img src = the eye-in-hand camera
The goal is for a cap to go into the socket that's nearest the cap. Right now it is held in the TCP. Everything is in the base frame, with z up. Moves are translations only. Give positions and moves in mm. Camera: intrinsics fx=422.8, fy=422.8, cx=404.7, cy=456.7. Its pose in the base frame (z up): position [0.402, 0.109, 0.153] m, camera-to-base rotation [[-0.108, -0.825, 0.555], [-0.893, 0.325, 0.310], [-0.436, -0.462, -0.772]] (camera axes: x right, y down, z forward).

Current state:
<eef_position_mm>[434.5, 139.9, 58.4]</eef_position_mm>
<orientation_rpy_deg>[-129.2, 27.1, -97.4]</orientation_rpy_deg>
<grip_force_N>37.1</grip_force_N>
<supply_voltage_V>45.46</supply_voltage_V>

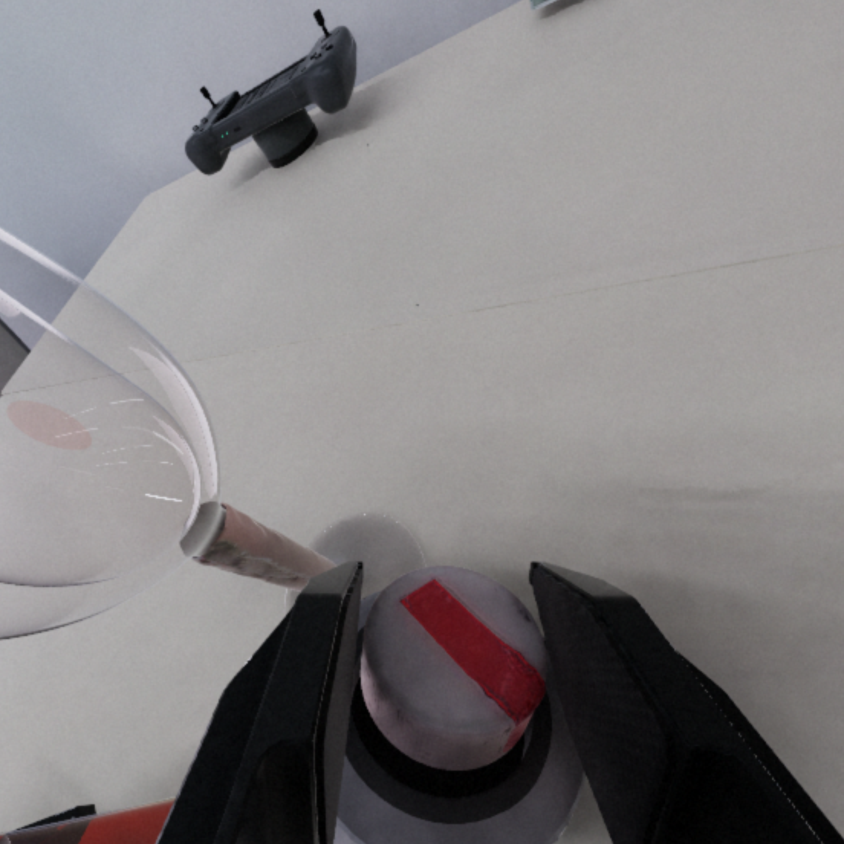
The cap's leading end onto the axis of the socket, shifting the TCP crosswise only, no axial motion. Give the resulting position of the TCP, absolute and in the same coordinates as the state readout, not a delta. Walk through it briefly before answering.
Now at [434.5, 139.9, 58.4]
Move by [-1.4, 0.4, 1.0]
x: 434.5 - 1.4 = 433.1
y: 139.9 + 0.4 = 140.3
z: 58.4 + 1.0 = 59.4
Final answer: [433.1, 140.3, 59.4]
